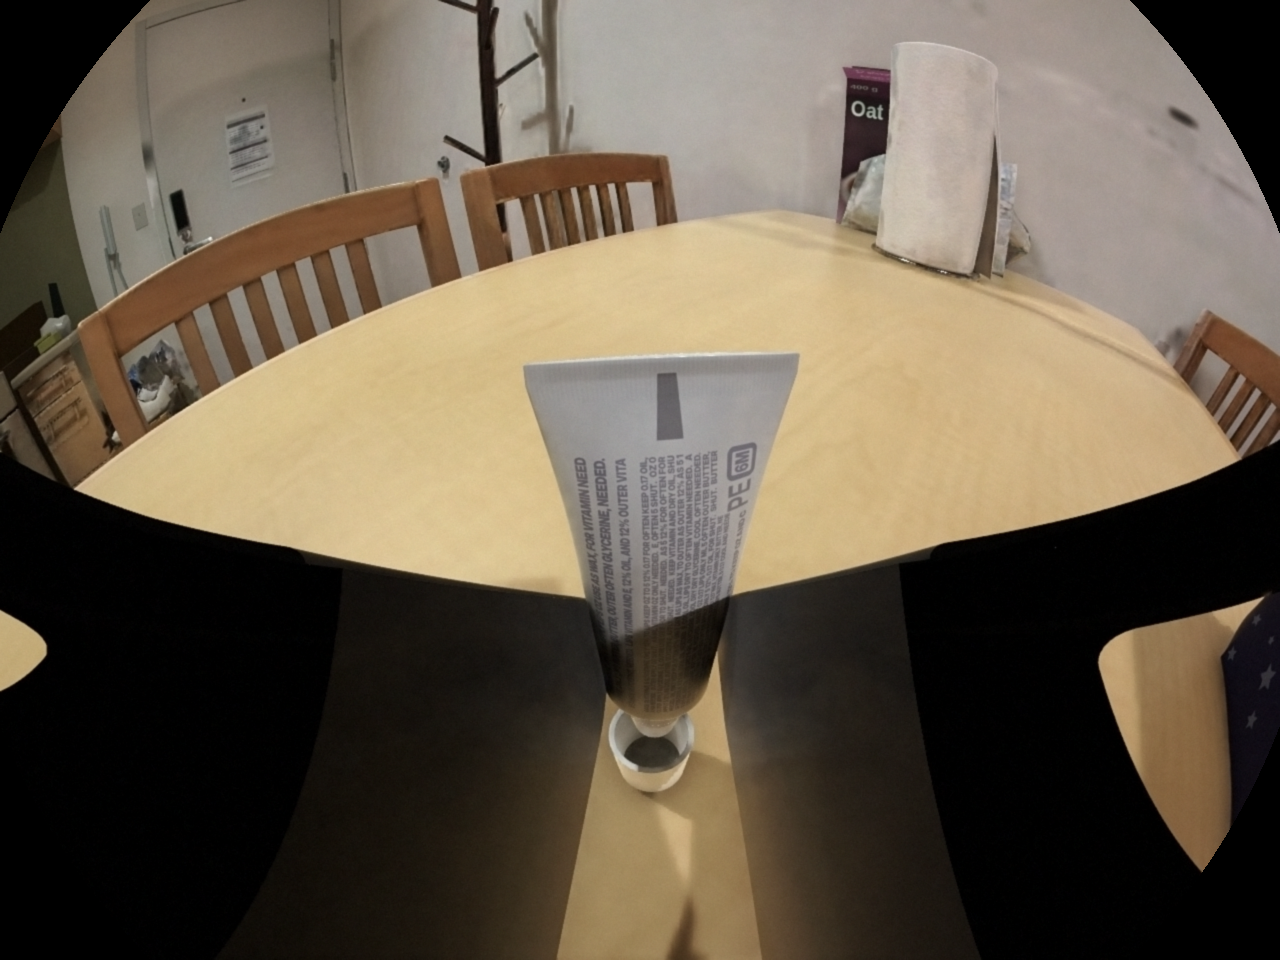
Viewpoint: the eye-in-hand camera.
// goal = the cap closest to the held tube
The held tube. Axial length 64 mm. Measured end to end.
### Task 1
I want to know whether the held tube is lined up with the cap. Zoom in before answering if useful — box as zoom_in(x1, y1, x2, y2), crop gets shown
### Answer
zoom_in(560, 590, 760, 790)
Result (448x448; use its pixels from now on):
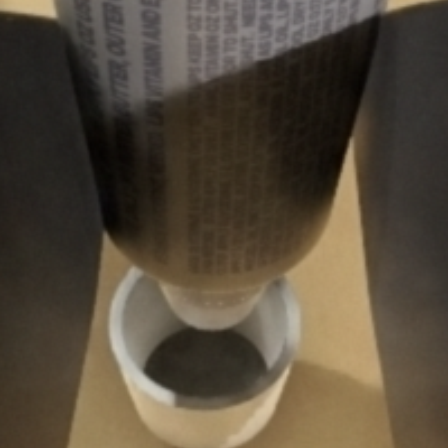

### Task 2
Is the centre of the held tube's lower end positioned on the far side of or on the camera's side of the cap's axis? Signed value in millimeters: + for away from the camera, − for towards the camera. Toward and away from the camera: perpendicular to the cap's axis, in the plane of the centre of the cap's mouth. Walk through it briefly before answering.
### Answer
Leading end at (211, 295), cap at (204, 321)
Gap along the axis ≈ 1.2 mm
Pushed straight in, it lands at (211, 300)
Its miss has a component of 21.4 px away from the camera
Scale that way ≈ 11.41 px/mm
Offset = 21.4 / 11.41 = 1.9 mm
So: +1.9

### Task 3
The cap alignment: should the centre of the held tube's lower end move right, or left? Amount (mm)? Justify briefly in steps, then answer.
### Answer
Leading end at (211, 295), cap at (204, 321)
Gap along the axis ≈ 1.2 mm
Pushed straight in, it lands at (211, 300)
Its miss has a component of 6.4 px right
Scale that way ≈ 12.75 px/mm
Offset = 6.4 / 12.75 = 0.5 mm
So: Left, 0.5 mm

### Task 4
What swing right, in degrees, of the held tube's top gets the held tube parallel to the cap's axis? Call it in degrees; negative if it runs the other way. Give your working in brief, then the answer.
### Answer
Leading end at (211, 295)
30 mm back along its center line: (222, 60)
If it were straight, that would be at (216, 99)
The difference has a component of 5.7 px right
At about 17.91 px/mm, that's 5.7 / 17.91 = 0.3 mm
Its top leans asin(0.3 / 30) = 1° that way, so its leading end points left
So: -1

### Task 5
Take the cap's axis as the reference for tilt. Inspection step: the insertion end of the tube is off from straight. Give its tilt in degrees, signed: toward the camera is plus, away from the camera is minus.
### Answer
5°

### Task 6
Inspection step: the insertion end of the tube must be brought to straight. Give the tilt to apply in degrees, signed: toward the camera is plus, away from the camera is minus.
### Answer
-5°

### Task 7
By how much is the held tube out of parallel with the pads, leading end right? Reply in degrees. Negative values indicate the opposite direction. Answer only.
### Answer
-3

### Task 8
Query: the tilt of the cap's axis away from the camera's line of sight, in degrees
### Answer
20°

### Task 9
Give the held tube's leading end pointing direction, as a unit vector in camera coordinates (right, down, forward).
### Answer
[0.00, 0.83, 0.56]

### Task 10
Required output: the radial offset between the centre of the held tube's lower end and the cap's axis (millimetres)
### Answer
1.9 mm
